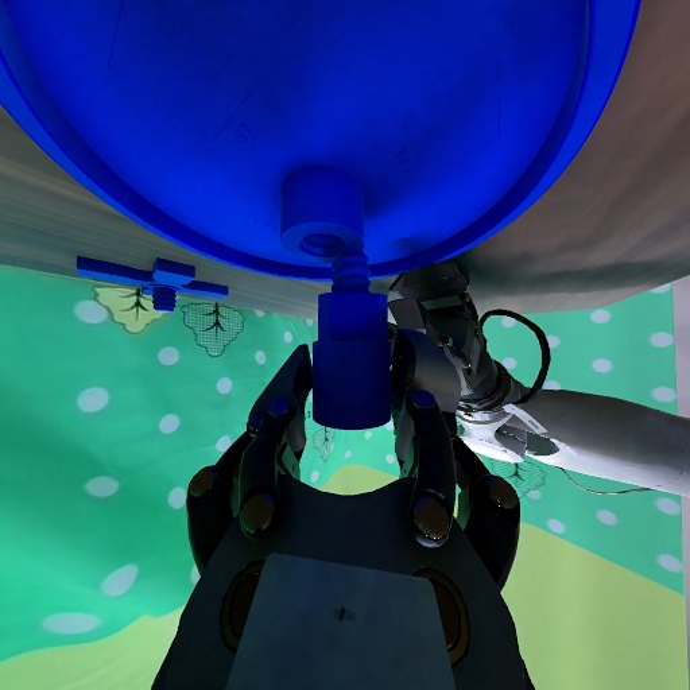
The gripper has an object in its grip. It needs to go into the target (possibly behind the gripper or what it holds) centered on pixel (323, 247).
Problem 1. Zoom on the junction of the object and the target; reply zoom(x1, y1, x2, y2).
zoom(270, 190, 470, 390)
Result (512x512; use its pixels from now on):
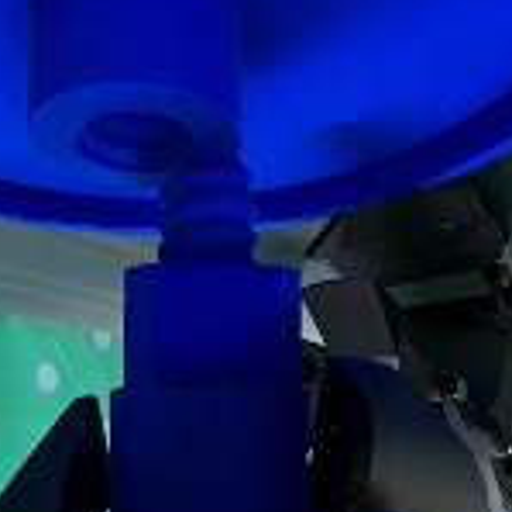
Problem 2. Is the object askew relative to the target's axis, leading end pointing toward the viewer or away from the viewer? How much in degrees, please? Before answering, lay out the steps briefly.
If it were straight, the object would be seen about 66° from end-on
It's seen about 67° from end-on
Its tail end leans 67 - 66 = 1° away from the viewer, so its leading end points toward the viewer
Final answer: Toward, 1°
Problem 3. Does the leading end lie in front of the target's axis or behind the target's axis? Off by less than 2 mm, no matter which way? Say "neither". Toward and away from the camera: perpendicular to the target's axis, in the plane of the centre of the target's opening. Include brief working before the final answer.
Leading end at (206, 166), target at (137, 146)
Gap along the axis ≈ 0.7 mm
Pushed straight in, it lands at (206, 163)
Its miss has a component of 15.5 px away from the viewer
Scale that way ≈ 2.17 px/mm
Offset = 15.5 / 2.17 = 7.1 mm
Final answer: Behind
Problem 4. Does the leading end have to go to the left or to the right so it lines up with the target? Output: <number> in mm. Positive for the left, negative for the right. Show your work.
Leading end at (206, 166), target at (137, 146)
Gap along the axis ≈ 0.7 mm
Pushed straight in, it lands at (206, 163)
Its miss has a component of 69.1 px to the right
Scale that way ≈ 4.67 px/mm
Offset = 69.1 / 4.67 = 14.8 mm
Final answer: 14.8
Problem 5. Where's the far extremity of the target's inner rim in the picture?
(141, 173)
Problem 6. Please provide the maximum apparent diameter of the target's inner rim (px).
125 px
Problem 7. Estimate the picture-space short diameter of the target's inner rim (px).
60 px
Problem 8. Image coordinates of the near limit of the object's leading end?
(209, 147)
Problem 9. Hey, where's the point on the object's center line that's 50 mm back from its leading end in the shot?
(207, 393)
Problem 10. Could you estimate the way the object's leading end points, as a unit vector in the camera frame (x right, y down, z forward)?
[0.00, -1.00, 0.02]
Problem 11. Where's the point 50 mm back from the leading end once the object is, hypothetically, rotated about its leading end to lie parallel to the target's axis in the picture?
(206, 393)
